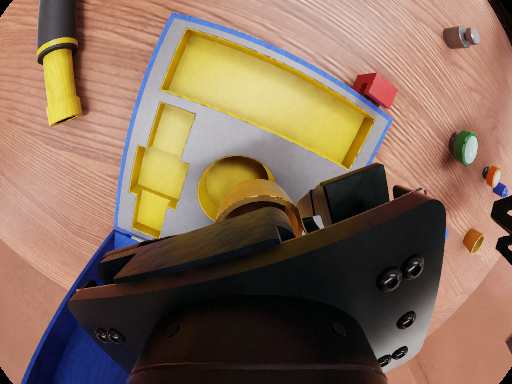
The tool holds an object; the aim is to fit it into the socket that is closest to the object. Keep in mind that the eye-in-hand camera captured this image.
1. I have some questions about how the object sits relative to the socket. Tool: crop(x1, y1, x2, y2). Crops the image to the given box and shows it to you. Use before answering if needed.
crop(130, 90, 340, 300)
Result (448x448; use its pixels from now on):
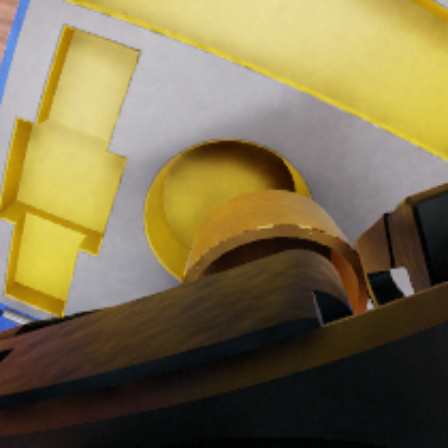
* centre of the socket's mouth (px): [229, 223]
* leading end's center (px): [266, 253]
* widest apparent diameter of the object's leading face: 148 px
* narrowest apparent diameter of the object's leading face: 117 px
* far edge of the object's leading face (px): [266, 306]
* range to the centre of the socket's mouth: 15.6 cm
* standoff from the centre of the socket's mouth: 6.2 mm
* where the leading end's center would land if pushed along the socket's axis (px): [265, 244]
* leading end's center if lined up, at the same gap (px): [228, 231]
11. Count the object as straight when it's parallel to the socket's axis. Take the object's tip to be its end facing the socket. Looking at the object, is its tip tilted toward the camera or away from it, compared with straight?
toward
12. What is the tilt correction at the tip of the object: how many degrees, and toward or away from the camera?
9° away from the camera
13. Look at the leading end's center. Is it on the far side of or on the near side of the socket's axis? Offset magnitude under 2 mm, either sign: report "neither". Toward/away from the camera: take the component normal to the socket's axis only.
far side
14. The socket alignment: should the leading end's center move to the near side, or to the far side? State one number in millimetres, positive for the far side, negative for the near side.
-8.9
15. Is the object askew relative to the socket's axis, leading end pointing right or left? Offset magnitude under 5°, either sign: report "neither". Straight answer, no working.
neither
